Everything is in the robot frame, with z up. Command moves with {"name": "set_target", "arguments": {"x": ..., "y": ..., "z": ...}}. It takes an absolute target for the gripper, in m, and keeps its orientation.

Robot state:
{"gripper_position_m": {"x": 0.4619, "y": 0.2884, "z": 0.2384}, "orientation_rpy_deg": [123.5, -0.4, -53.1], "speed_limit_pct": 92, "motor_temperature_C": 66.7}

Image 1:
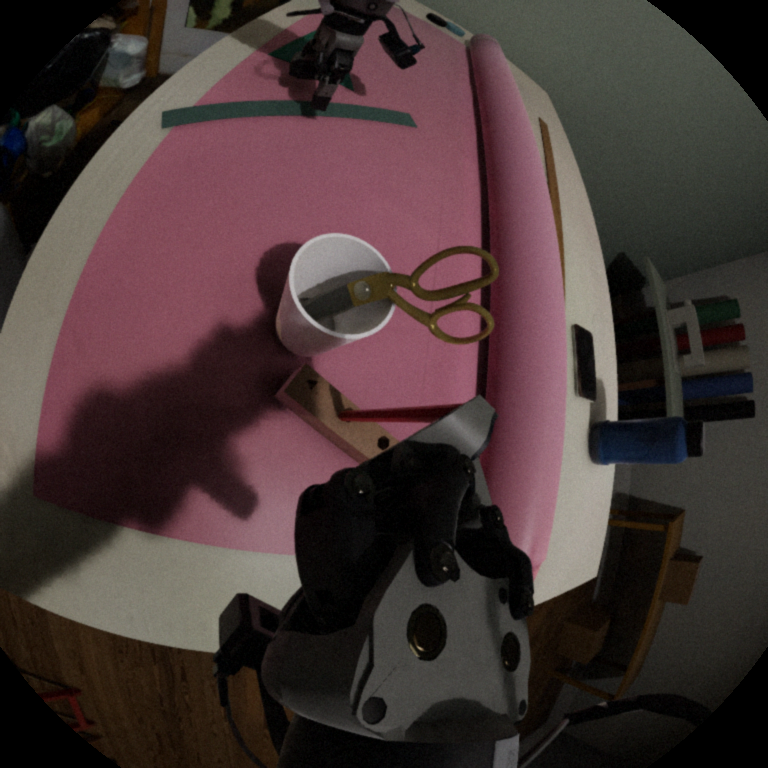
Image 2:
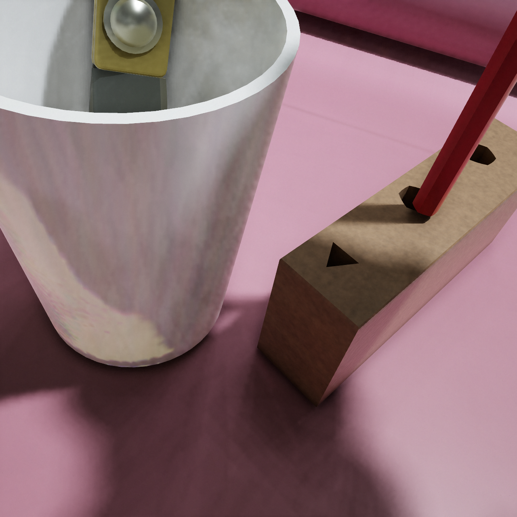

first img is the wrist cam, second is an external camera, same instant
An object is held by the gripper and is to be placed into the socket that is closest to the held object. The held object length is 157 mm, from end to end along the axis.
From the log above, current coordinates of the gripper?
{"x": 0.4619, "y": 0.2884, "z": 0.2384}

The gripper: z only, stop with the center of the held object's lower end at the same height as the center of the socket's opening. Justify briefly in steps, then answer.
Now at {"x": 0.4619, "y": 0.2884, "z": 0.2384}
Move by {"x": 0.0000, "y": 0.0000, "z": -0.0033}
x: 0.4619 + 0.0000 = 0.4619
y: 0.2884 + 0.0000 = 0.2884
z: 0.2384 - 0.0033 = 0.2351
Final answer: {"name": "set_target", "arguments": {"x": 0.4619, "y": 0.2884, "z": 0.2351}}
